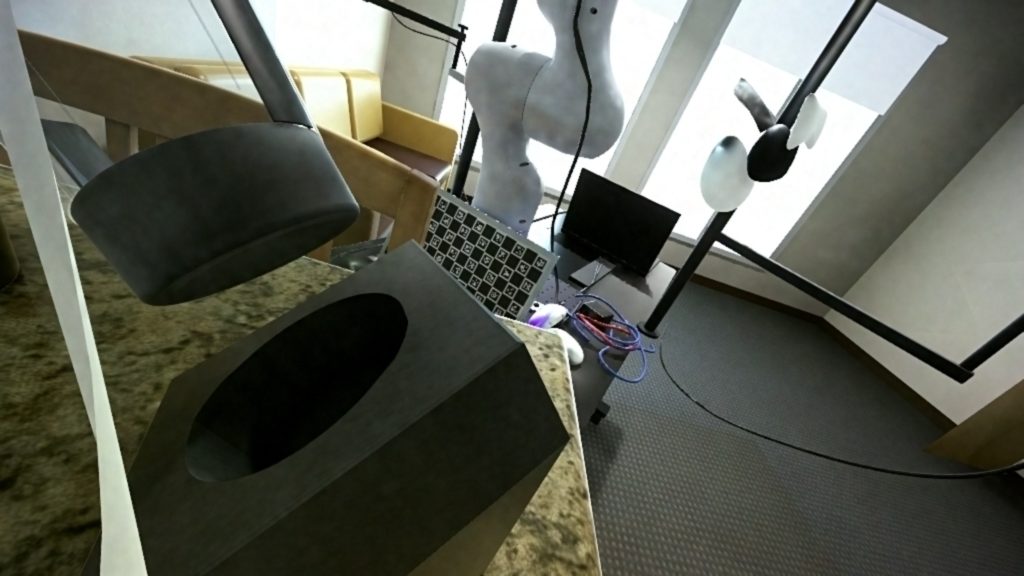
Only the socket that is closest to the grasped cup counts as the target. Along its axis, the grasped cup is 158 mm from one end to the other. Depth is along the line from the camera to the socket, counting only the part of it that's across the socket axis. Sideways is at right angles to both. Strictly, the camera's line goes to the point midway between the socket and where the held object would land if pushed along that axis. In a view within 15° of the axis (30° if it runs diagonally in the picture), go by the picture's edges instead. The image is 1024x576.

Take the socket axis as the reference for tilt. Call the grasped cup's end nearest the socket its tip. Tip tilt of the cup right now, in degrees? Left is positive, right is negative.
+8°

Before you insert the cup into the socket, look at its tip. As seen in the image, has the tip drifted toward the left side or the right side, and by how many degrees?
The left side, 8 degrees

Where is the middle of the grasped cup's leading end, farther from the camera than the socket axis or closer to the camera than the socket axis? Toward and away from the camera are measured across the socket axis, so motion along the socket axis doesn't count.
farther

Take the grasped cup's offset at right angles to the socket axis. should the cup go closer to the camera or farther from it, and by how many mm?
closer to the camera, 25.4 mm

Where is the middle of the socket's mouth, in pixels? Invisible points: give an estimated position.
(302, 366)

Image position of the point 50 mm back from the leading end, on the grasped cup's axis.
(182, 127)

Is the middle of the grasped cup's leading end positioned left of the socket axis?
no

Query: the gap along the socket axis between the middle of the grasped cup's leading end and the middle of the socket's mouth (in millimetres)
29.9 mm

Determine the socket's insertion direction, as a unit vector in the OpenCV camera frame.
[0.35, 0.76, 0.55]

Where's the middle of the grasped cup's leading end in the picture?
(269, 257)

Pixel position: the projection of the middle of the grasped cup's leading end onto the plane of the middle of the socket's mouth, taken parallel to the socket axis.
(321, 316)

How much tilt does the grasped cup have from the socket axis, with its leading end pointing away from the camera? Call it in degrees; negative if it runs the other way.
-22

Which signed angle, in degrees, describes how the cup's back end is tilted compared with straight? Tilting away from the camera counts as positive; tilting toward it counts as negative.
+22°
